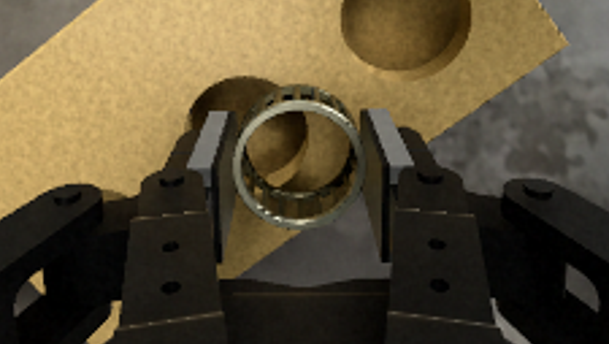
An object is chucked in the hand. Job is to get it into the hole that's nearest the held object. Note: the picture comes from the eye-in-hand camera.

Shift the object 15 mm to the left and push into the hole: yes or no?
No. Swing the object's rear end 3° away from the viewer, pivoting on its leading end. Then make that move, and guide it straight in.
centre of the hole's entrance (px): (246, 136)
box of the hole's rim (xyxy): [183, 76, 308, 194]
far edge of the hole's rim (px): (241, 194)
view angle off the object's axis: 19°
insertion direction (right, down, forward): [0.02, -0.19, 0.98]
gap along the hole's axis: 2 mm
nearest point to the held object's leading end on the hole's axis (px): (245, 139)
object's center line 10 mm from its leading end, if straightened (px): (298, 157)
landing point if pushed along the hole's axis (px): (298, 140)
